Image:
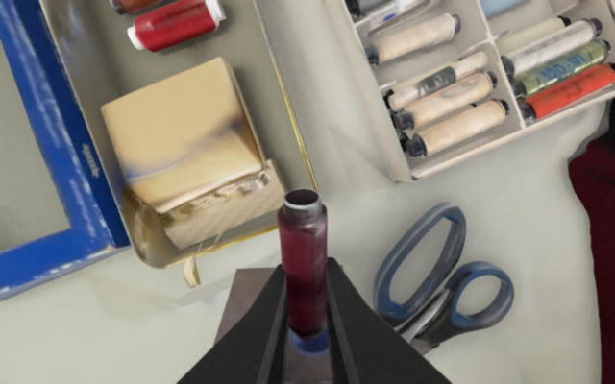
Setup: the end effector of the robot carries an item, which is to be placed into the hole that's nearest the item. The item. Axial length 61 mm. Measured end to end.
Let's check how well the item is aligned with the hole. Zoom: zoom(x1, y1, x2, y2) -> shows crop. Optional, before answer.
zoom(200, 184, 400, 384)
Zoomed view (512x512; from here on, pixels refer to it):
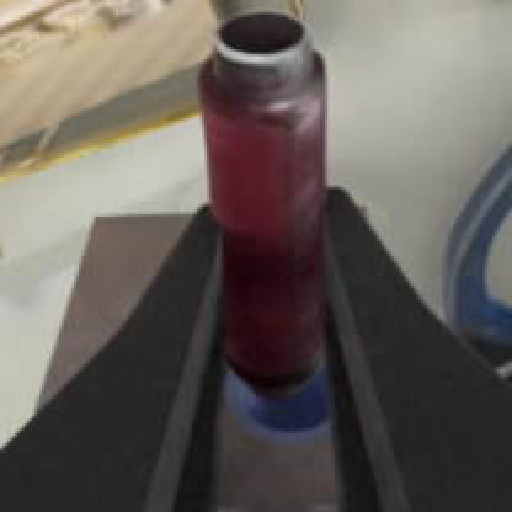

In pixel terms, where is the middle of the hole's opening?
(291, 384)

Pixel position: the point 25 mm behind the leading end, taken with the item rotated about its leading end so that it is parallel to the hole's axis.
(269, 242)

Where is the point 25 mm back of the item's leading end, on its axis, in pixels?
(271, 250)

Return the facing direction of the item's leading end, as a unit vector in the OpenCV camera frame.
[0.03, 0.88, 0.48]

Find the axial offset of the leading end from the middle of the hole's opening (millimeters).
7.0

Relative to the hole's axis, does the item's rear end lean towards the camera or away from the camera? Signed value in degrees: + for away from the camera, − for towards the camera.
-4

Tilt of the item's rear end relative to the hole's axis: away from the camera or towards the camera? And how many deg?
4° towards

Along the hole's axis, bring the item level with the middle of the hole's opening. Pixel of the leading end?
(278, 399)

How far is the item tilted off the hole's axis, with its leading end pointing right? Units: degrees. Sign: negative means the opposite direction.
0

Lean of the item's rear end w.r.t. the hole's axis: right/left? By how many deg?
0°

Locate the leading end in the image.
(276, 367)

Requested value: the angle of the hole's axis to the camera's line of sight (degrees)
41

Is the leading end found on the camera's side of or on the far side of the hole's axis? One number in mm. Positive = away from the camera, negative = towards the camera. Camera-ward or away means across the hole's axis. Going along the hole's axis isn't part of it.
-2.6

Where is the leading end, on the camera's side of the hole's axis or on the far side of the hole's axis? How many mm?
2.6 mm to the camera's side
